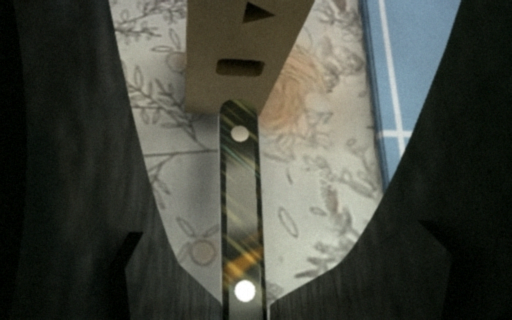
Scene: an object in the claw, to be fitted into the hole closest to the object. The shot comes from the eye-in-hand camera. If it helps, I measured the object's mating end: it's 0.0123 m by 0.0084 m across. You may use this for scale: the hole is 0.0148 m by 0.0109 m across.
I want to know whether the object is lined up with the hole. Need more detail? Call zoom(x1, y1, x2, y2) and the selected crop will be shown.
zoom(130, 30, 340, 240)
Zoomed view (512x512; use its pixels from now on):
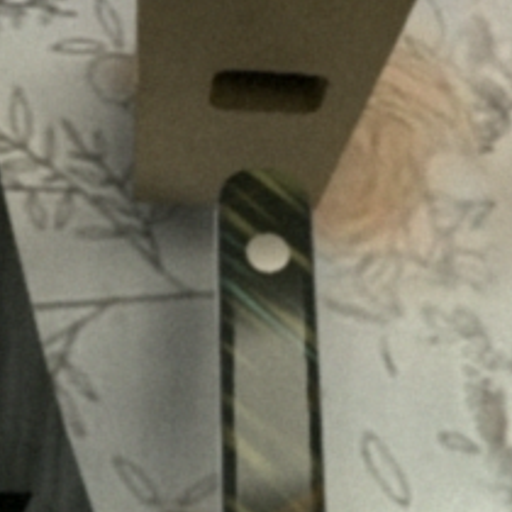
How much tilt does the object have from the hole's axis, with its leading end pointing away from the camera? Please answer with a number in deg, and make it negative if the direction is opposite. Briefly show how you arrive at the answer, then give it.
If it were straight, the object would be seen about 67° from end-on
It's seen about 59° from end-on
Its rear end leans 67 - 59 = 8° closer to the camera, so its leading end points farther from the camera
Answer: 8
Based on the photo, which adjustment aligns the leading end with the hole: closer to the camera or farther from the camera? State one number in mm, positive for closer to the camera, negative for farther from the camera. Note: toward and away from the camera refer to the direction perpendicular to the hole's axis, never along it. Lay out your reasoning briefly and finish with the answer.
Leading end at [261, 180], hole at [268, 92]
Gap along the axis ≈ 9.1 mm
Pushed straight in, it lands at [260, 118]
Its miss has a component of 25.4 px farther from the camera
Scale that way ≈ 3.52 px/mm
Offset = 25.4 / 3.52 = 7.2 mm
Answer: 7.2
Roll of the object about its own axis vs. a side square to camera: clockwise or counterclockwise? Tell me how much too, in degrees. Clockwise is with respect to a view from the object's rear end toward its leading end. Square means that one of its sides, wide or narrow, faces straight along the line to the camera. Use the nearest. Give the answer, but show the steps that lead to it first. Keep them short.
Across its leading end, its midline runs from [226, 178] to [296, 181]
Square to the camera, that would run from [226, 181] to [296, 179]
So it's rolled about 7° clockwise
Answer: Clockwise, 7°
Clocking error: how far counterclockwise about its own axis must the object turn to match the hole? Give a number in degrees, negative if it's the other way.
-1
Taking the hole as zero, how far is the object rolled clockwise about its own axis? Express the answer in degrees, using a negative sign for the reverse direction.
-1
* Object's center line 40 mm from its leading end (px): [270, 472]
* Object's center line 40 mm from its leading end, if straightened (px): [266, 481]
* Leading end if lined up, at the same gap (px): [269, 157]
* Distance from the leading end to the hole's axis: 7.3 mm
